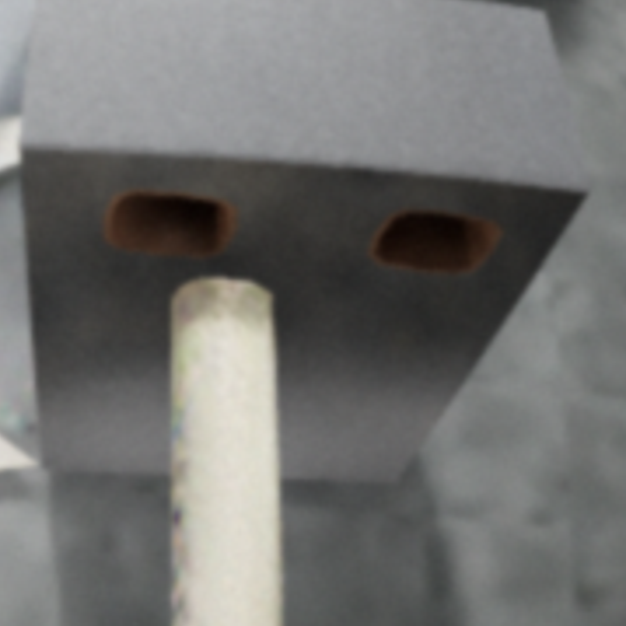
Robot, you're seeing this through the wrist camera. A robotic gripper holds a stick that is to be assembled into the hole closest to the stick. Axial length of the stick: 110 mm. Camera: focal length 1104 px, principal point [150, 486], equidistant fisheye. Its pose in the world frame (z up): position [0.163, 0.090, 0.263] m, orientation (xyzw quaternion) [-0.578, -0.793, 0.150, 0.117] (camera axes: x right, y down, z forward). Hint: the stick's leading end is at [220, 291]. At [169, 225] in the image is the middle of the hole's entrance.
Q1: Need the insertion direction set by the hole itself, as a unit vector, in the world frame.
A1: [-0.96, -0.29, 0.00]
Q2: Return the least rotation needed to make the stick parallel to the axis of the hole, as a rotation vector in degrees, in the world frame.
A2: [2, -6, -1]
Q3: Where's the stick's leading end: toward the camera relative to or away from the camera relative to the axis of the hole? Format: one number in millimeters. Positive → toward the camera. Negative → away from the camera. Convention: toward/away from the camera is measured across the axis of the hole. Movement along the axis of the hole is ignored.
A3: -1.8
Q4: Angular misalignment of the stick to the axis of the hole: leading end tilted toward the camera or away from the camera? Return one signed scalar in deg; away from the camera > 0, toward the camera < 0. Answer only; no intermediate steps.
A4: -6
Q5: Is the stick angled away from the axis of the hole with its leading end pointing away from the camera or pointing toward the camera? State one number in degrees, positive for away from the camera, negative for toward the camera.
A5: -6
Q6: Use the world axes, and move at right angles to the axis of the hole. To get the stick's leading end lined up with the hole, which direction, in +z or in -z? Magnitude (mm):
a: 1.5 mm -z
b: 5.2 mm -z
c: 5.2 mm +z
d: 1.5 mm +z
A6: d
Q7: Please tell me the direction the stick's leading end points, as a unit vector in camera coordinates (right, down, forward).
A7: [0.00, -0.96, 0.28]
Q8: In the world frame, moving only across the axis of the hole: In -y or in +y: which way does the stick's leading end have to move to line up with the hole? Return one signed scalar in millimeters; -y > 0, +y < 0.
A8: 5.6
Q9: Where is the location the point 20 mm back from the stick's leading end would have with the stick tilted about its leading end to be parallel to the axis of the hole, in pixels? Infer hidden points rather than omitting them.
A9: [223, 451]
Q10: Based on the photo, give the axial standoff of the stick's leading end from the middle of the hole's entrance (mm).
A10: 8.1
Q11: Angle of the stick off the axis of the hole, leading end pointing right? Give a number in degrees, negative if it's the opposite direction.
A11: 0
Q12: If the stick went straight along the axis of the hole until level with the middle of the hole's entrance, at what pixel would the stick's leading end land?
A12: [219, 233]
